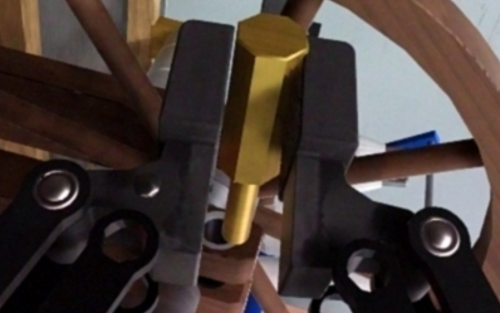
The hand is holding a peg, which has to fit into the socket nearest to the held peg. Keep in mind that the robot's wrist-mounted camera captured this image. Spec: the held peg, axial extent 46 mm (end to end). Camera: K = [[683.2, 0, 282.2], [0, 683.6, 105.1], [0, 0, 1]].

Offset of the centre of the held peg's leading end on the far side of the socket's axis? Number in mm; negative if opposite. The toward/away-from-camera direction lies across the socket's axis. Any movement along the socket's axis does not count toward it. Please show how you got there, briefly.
Leading end at (234, 235), socket at (218, 230)
Gap along the axis ≈ 3.2 mm
Pushed straight in, it lands at (233, 246)
Its miss has a component of 14.2 px toward the camera
Scale that way ≈ 4.3 px/mm
Offset = 14.2 / 4.3 = 3.3 mm
=> -3.3
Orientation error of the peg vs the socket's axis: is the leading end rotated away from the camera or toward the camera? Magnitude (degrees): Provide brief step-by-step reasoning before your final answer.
Leading end at (234, 235)
30 mm back along its center line: (257, 117)
If it were straight, that would be at (253, 113)
The difference has a component of 3.7 px toward the camera
At about 4.33 px/mm, that's 3.7 / 4.33 = 0.9 mm
Its back end leans asin(0.9 / 30) = 2° that way, so its leading end points away from the camera
=> Away, 2°
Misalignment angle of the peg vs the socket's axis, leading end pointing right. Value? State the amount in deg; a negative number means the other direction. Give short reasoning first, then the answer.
Leading end at (234, 235)
30 mm back along its center line: (257, 117)
If it were straight, that would be at (253, 113)
The difference has a component of 3.9 px right
At about 6.52 px/mm, that's 3.9 / 6.52 = 0.6 mm
Its back end leans asin(0.6 / 30) = 1° that way, so its leading end points left
=> -1
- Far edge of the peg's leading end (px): (236, 224)
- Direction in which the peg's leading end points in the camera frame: [-0.16, 0.73, 0.67]
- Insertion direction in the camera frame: [-0.14, 0.75, 0.65]
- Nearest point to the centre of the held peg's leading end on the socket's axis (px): (220, 219)
